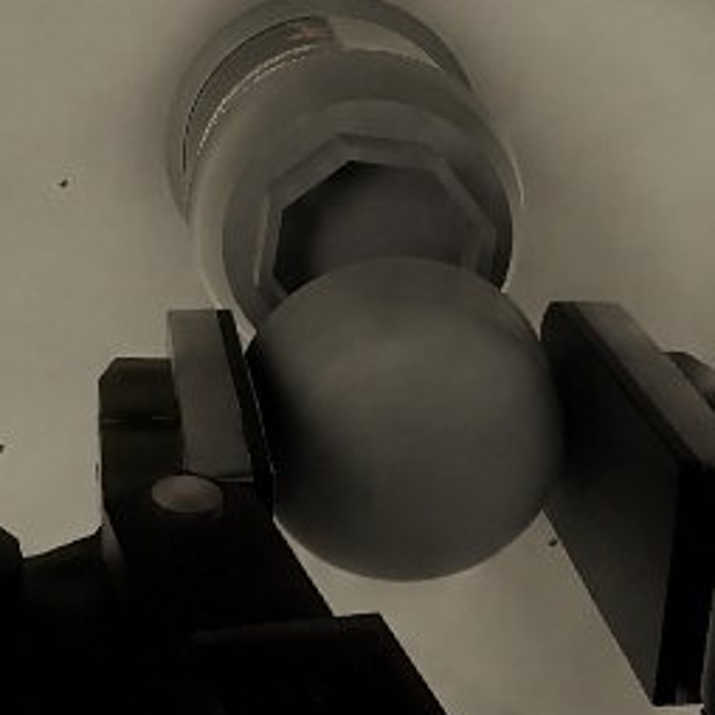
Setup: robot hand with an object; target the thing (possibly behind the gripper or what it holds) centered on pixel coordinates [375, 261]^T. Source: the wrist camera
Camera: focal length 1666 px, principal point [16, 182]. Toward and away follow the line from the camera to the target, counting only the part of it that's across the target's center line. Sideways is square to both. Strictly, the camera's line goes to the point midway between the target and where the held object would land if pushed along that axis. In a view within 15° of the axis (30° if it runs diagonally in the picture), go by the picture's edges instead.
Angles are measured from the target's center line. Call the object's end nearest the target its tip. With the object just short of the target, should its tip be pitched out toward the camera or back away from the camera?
Back away from the camera
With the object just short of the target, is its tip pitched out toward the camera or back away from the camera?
Out toward the camera
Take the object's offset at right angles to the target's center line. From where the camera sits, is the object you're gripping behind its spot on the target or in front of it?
Behind
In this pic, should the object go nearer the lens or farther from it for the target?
Nearer
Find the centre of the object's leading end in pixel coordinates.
[390, 404]
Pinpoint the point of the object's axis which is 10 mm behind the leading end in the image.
[411, 451]
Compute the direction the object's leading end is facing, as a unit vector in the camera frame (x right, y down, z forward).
[0.02, -0.32, 0.95]
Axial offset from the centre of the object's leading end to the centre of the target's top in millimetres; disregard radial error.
10.5 mm
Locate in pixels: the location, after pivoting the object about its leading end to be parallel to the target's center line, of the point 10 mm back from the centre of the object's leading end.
[404, 439]
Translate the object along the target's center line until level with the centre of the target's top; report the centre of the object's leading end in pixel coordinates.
[378, 370]
